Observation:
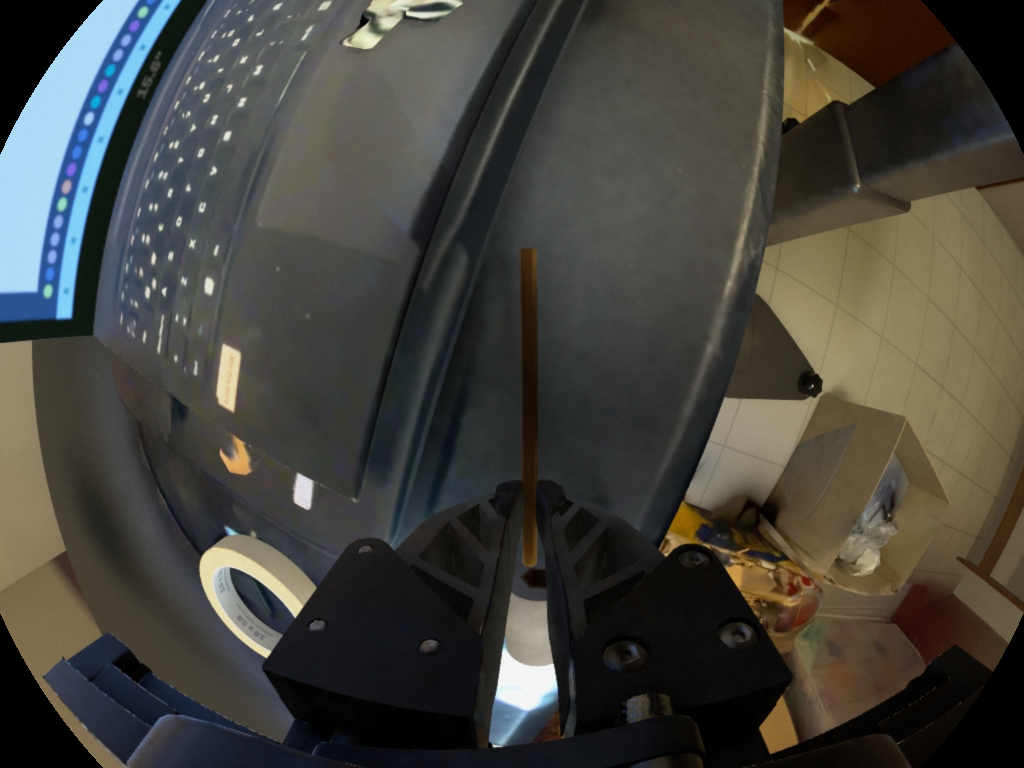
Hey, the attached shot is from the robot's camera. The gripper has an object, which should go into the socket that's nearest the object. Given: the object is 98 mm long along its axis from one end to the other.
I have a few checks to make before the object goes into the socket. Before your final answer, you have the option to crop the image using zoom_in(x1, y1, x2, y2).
zoom_in(460, 480, 600, 620)
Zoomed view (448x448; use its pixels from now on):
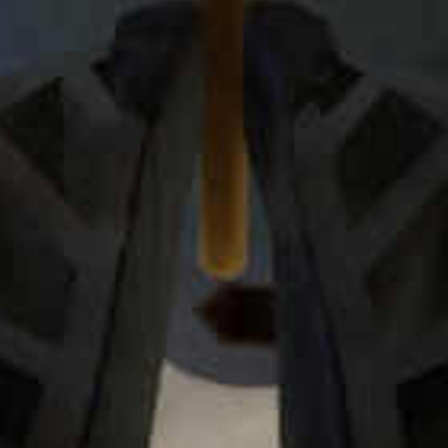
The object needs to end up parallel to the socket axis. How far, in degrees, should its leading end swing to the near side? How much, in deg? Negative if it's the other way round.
0
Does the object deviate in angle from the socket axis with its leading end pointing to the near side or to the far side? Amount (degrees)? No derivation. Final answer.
0 degrees
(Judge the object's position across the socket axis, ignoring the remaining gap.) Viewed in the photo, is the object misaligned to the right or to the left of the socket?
Left
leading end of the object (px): (223, 265)
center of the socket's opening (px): (254, 314)
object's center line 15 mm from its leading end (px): (223, 145)
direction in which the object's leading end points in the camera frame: [0.02, 0.98, 0.17]
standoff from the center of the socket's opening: 8.1 mm
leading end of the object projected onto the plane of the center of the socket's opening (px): (222, 324)
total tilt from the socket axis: 0 degrees
